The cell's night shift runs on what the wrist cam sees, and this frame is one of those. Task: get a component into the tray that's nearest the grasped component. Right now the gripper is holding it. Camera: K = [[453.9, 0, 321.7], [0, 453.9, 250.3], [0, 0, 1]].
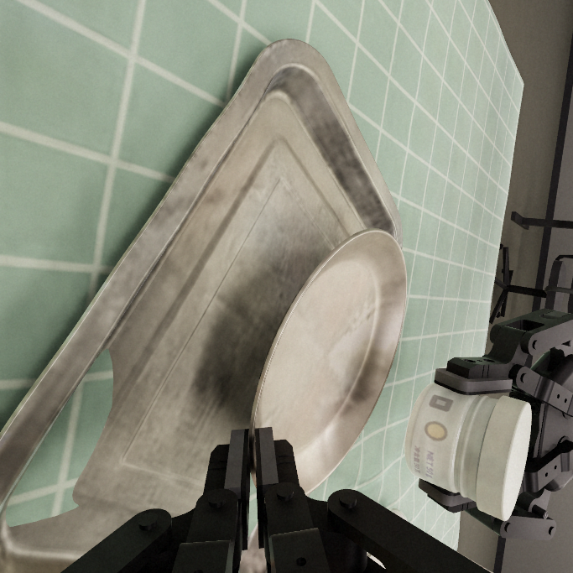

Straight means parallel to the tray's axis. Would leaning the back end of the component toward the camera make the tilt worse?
No

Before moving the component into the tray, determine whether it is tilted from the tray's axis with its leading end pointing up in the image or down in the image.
up

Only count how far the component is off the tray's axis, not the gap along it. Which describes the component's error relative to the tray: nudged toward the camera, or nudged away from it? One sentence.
It's nudged away from the camera.

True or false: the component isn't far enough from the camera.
False

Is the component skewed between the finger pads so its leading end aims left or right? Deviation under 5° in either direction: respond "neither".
left
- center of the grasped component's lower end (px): [325, 354]
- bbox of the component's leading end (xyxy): [253, 252, 377, 458]
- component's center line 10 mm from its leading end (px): [342, 362]
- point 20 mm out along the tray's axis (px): [307, 350]
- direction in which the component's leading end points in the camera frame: [-0.82, -0.26, 0.51]
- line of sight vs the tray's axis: 53°
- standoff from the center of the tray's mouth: 16.1 mm
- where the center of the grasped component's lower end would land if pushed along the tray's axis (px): [301, 347]
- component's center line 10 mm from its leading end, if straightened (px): [342, 359]
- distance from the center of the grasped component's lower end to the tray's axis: 23.5 mm
